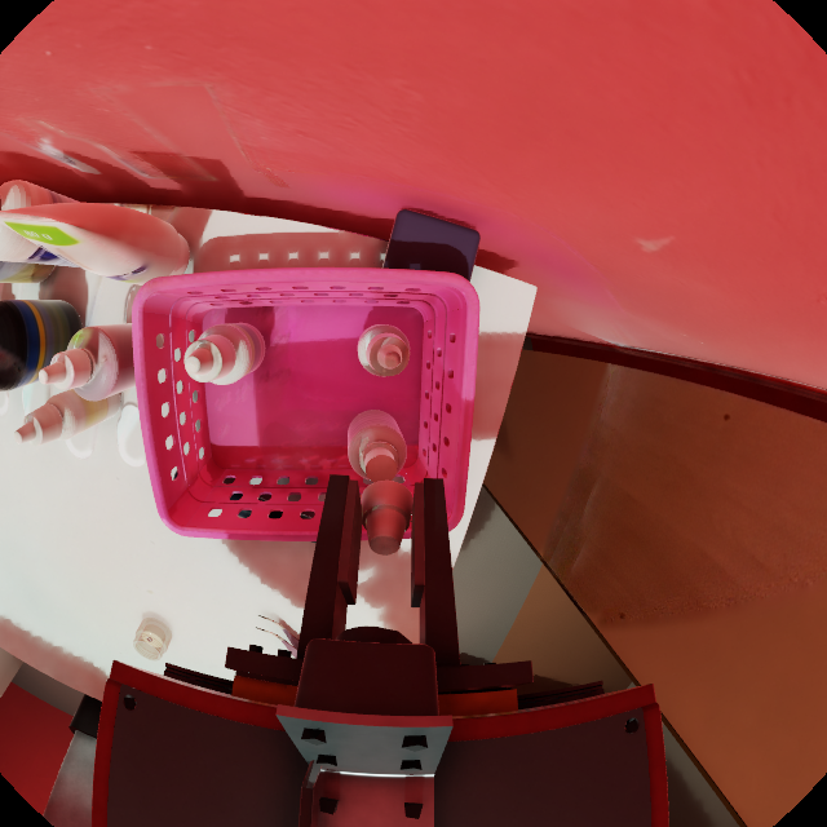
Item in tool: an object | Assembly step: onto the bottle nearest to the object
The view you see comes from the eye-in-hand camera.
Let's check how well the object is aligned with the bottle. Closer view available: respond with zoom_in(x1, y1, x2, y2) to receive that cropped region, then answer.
zoom_in(330, 410, 470, 550)
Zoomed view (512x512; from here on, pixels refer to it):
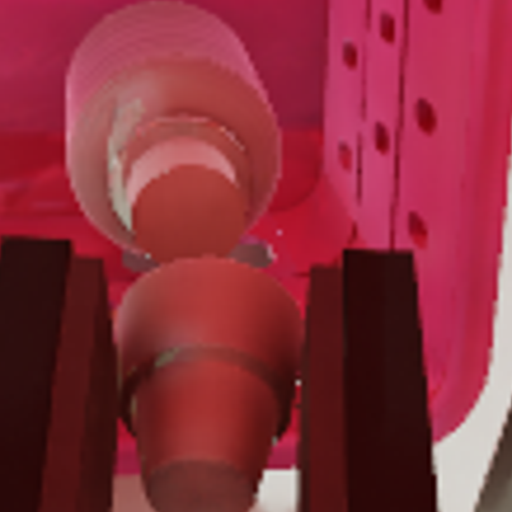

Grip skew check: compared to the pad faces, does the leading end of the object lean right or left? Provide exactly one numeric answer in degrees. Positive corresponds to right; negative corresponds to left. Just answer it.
0

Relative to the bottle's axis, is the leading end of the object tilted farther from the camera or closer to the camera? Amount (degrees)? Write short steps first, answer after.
Leading end at (210, 328)
20 mm back along its center line: (202, 465)
If it were straight, that would be at (233, 429)
The difference has a component of 32.9 px farther from the camera
At about 8.98 px/mm, that's 32.9 / 8.98 = 3.7 mm
Its rear end leans asin(3.7 / 20) = 11° that way, so its leading end points closer to the camera
=> Closer, 11°

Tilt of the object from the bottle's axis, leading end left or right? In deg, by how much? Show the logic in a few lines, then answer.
Leading end at (210, 328)
20 mm back along its center line: (202, 465)
If it were straight, that would be at (233, 429)
The difference has a component of 38.6 px left
At about 10.86 px/mm, that's 38.6 / 10.86 = 3.6 mm
Its rear end leans asin(3.6 / 20) = 10° that way, so its leading end points right
=> Right, 10°

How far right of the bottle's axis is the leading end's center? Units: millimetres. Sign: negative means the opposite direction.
-0.3

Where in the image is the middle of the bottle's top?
(188, 218)

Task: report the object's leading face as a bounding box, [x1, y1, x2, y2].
[115, 253, 304, 397]

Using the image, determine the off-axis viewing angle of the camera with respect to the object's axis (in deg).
40°

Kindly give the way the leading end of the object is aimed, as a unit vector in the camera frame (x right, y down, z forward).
[-0.02, -0.45, 0.89]

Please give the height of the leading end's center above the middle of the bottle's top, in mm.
29.7 mm

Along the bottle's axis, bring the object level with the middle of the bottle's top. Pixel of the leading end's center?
(186, 217)
